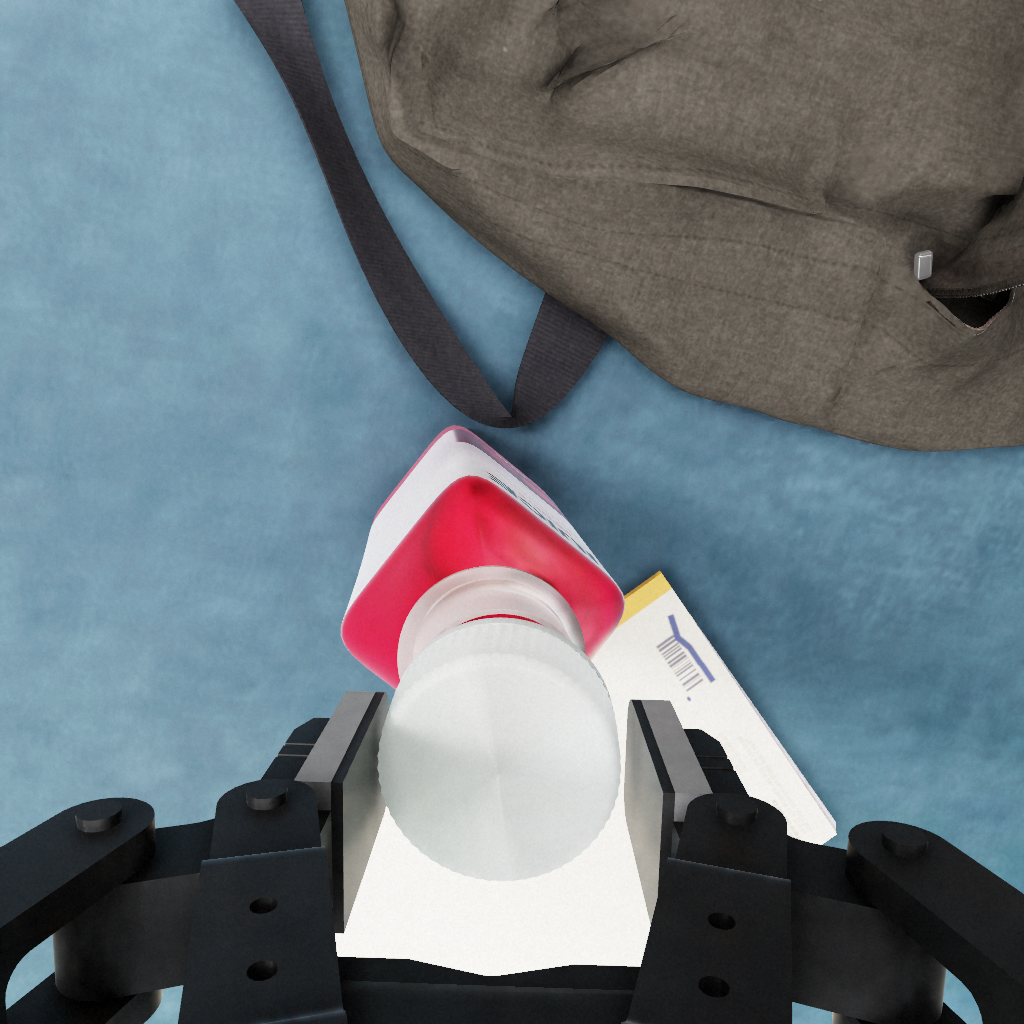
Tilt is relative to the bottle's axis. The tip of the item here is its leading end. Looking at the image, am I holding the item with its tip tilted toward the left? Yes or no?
No
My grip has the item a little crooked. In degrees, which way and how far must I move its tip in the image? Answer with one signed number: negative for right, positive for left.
7°
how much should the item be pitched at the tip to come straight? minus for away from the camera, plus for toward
+2°
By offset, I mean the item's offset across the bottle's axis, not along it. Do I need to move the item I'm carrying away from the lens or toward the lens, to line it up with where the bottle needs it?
I need to move it toward the lens.
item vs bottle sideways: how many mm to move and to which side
0.6 mm, right
